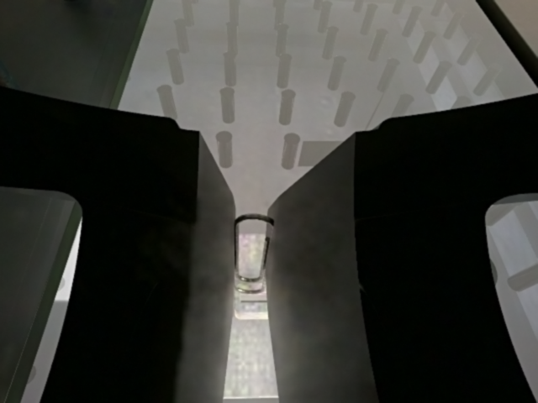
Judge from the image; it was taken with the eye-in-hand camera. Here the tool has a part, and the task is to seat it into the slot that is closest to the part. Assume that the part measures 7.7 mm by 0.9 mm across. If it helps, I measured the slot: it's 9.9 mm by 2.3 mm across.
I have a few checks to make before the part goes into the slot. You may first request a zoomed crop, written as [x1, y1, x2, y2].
[190, 210, 310, 330]
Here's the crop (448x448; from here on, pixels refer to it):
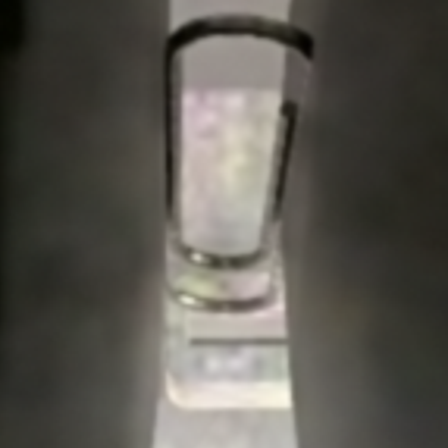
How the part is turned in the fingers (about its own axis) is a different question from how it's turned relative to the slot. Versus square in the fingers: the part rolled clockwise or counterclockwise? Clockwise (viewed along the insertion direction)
Clockwise
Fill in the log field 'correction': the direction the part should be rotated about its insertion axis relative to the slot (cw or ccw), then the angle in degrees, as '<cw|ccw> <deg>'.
ccw 6
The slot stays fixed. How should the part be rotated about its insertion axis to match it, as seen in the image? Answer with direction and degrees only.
counterclockwise 6 degrees
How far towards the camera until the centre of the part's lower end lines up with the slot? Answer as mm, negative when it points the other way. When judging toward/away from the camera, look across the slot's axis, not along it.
0
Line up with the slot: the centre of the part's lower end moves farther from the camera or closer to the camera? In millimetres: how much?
0 mm
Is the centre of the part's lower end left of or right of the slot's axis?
Left
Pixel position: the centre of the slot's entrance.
(266, 326)
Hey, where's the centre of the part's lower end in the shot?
(215, 308)
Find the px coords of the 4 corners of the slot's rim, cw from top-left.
(188, 308), (343, 308), (345, 344), (187, 345)
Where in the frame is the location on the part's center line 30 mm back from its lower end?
(233, 78)
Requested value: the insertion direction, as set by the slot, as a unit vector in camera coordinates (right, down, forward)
[-0.06, 0.54, 0.84]
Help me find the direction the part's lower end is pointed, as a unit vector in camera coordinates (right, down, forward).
[-0.08, 0.55, 0.83]
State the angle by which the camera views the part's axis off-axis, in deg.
18°
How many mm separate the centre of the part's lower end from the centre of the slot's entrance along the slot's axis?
2 mm
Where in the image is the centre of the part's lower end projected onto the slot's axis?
(267, 317)
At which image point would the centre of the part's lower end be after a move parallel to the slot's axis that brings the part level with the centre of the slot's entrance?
(215, 318)
